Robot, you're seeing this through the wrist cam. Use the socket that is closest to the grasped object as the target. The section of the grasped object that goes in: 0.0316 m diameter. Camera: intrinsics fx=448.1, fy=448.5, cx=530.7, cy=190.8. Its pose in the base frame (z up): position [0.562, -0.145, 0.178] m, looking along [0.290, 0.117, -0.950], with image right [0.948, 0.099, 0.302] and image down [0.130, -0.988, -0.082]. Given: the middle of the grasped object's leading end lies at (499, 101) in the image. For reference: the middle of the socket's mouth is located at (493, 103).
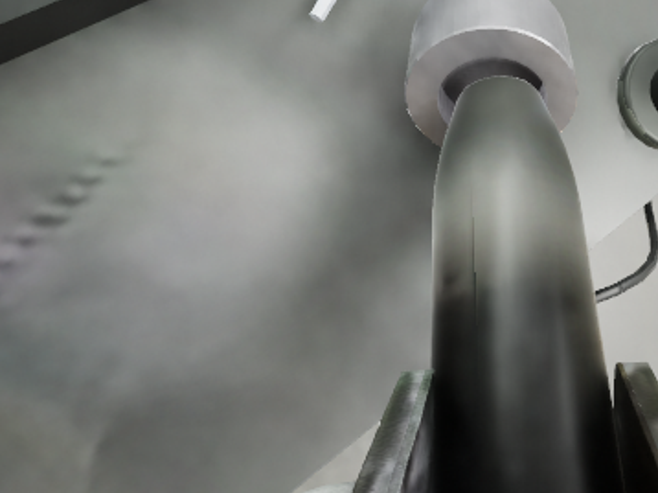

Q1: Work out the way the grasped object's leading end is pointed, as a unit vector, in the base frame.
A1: [-0.07, 0.93, -0.37]
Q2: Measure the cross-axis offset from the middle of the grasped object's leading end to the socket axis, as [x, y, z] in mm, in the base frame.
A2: [-0.9, -2.0, -3.2]
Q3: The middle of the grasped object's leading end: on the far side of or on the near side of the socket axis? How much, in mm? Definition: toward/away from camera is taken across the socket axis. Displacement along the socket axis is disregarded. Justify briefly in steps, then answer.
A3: Leading end at (499, 101), socket at (493, 103)
Gap along the axis ≈ 2.7 mm
Pushed straight in, it lands at (499, 95)
Its miss has a component of 8.6 px to the near side
Scale that way ≈ 2.52 px/mm
Offset = 8.6 / 2.52 = 3.4 mm
Final answer: near side, 3.4 mm
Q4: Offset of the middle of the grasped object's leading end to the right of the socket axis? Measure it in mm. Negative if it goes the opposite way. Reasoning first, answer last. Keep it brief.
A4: Leading end at (499, 101), socket at (493, 103)
Gap along the axis ≈ 2.7 mm
Pushed straight in, it lands at (499, 95)
Its miss has a component of 6.5 px right
Scale that way ≈ 3.27 px/mm
Offset = 6.5 / 3.27 = 2.0 mm
Final answer: 2.0
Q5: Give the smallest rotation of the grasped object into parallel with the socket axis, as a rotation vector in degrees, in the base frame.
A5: [-10, -2, -4]
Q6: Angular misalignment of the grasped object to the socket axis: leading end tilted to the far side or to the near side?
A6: near side
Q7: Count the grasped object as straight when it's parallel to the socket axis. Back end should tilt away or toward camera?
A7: toward
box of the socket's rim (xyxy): [437, 58, 547, 141]
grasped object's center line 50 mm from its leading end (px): (510, 261)
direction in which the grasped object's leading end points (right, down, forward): [-0.09, -0.89, 0.44]
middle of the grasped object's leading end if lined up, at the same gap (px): (493, 109)
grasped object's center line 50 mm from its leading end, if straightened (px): (506, 245)
